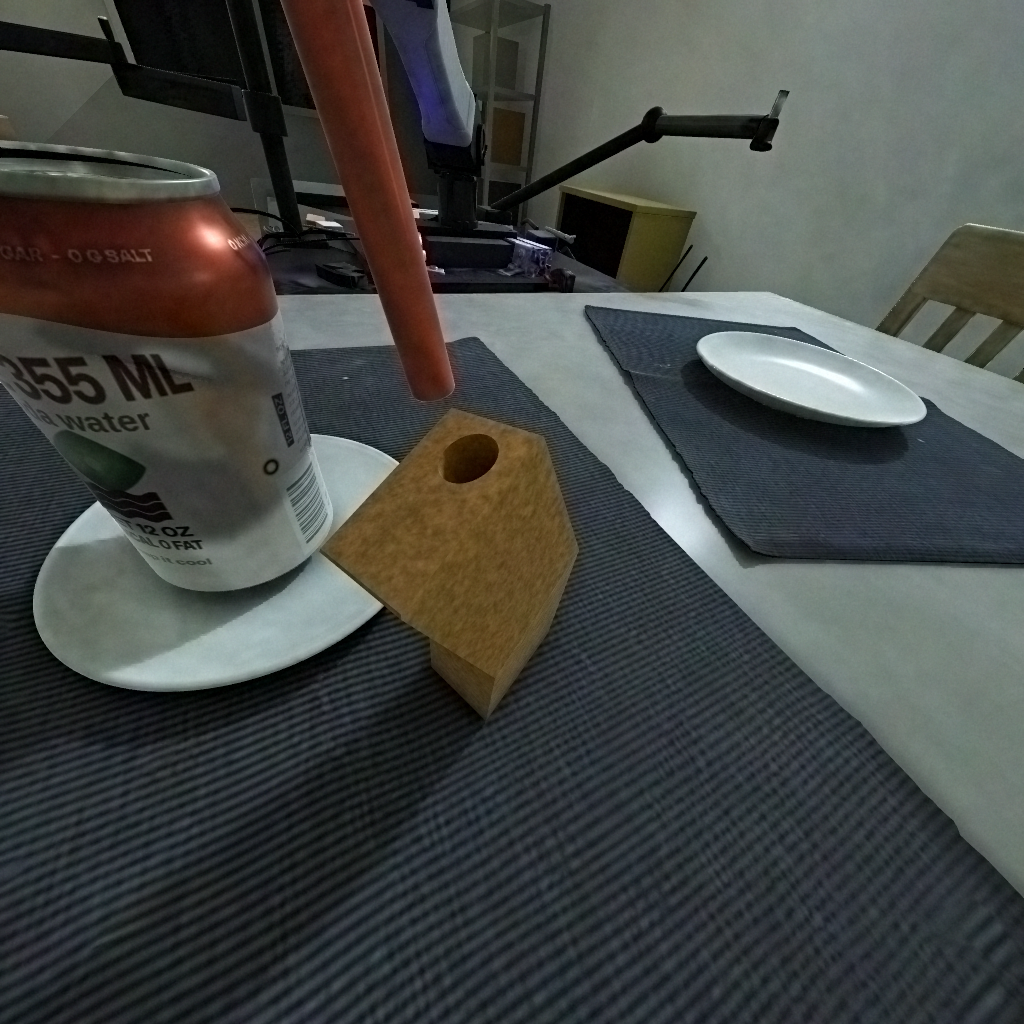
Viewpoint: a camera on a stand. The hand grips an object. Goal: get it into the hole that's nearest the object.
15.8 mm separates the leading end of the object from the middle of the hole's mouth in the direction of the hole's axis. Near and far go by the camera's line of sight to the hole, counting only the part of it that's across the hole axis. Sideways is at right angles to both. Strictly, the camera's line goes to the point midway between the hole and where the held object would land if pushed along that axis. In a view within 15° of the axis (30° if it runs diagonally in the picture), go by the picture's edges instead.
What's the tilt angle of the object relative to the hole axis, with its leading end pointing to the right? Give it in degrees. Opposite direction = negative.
-13
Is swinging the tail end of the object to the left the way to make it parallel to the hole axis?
yes
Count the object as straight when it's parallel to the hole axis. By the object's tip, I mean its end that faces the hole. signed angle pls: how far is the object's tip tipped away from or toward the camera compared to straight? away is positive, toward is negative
-6°
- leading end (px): [434, 391]
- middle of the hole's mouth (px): [467, 457]
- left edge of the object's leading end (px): [412, 398]
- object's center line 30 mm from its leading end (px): [374, 182]
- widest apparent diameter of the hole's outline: 65 px
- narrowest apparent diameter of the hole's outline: 44 px
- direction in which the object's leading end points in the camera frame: [0.12, 0.71, 0.70]
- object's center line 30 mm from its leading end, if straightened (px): [327, 202]
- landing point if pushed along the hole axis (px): [465, 448]
